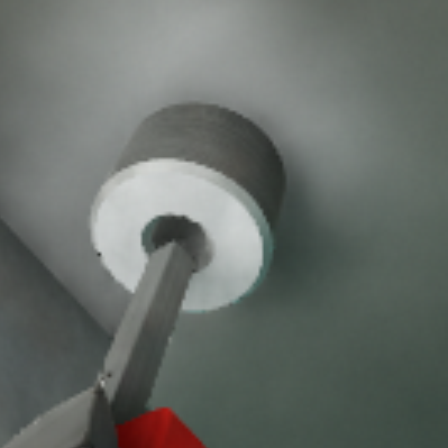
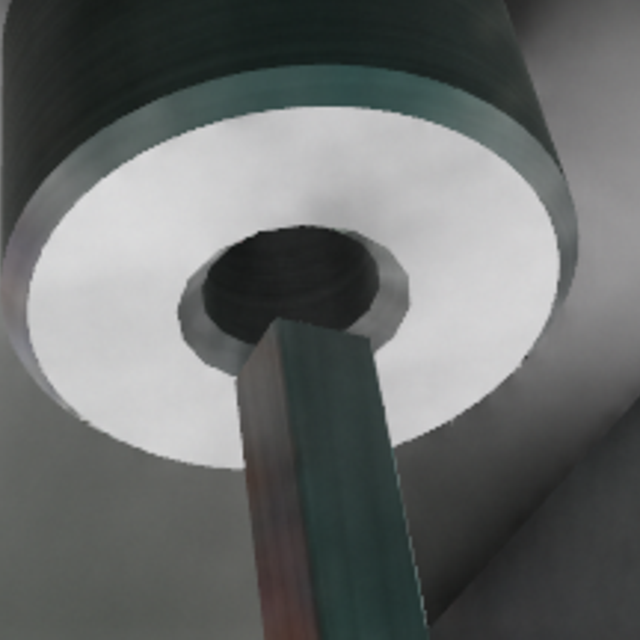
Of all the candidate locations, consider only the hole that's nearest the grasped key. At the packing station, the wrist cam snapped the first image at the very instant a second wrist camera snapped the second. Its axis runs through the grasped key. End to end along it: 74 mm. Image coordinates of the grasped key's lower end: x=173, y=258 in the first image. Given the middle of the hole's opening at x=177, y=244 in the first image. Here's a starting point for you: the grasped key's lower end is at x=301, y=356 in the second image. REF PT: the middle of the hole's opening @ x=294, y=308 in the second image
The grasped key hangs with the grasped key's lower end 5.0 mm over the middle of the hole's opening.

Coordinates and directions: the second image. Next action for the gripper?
It's lined up and straight, so slide it straight in.
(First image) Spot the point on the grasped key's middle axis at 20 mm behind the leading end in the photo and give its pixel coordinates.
x=151, y=316
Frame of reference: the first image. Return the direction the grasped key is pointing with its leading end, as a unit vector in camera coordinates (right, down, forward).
[0.23, -0.48, 0.85]
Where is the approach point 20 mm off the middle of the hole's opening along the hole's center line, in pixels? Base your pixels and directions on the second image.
x=330, y=529
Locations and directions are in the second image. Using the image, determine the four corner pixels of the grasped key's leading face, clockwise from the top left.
x=274, y=310, x=374, y=332, x=327, y=398, x=230, y=379
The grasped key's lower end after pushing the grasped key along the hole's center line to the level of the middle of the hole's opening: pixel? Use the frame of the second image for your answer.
x=293, y=306
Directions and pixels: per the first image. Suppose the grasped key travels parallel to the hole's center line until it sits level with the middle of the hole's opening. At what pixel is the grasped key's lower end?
x=178, y=245
